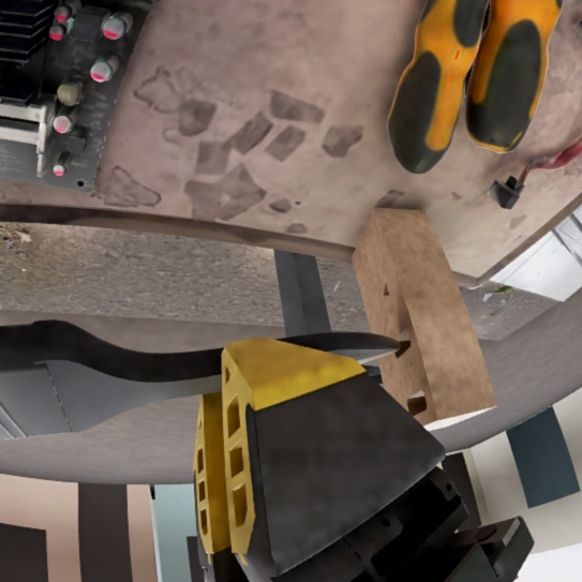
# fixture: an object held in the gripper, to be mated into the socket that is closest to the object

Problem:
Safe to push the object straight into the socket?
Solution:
Not yet. Tilt the object's tail end 2 degrees up in the image and 23 degrees farther from the camera, pivoting on its leading end. Roll it 5 degrees clockwise, as seen from its tail end. Then slide it straight in.

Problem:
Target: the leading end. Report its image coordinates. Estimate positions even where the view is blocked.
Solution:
(397, 345)

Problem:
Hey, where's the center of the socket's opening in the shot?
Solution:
(401, 344)

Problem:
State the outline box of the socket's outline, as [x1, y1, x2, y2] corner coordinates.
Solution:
[392, 327, 411, 359]

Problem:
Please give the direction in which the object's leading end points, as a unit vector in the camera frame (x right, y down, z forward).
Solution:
[0.83, -0.07, 0.55]

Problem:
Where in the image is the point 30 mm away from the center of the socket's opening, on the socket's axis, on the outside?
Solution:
(345, 349)

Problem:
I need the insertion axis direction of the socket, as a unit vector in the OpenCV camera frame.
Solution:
[0.98, -0.07, 0.18]

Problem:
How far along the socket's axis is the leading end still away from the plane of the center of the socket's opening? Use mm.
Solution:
2.3 mm

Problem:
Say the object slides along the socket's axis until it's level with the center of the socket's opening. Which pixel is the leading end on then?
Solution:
(401, 344)

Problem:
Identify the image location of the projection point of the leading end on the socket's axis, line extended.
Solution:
(397, 344)

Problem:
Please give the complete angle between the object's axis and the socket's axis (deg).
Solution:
23
